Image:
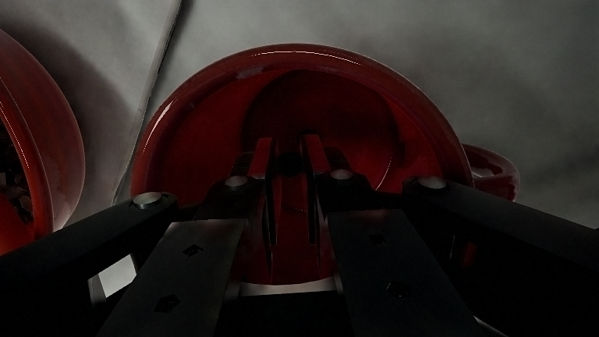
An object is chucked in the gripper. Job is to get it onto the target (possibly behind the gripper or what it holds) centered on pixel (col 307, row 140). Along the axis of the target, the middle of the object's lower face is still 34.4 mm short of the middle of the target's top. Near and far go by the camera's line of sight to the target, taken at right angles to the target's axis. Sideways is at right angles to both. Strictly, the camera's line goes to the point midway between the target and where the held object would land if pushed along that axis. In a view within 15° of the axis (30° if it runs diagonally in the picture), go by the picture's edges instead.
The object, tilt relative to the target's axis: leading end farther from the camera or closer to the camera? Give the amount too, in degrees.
11 deg farther
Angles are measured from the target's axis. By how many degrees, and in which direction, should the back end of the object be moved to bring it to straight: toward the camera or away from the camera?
11°, away from the camera
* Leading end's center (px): (291, 162)
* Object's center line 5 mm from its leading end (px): (290, 164)
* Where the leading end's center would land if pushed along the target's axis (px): (303, 138)
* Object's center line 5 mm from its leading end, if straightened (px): (289, 167)
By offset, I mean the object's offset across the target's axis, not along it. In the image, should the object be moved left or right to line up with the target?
Right
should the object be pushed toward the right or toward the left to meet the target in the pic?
toward the right
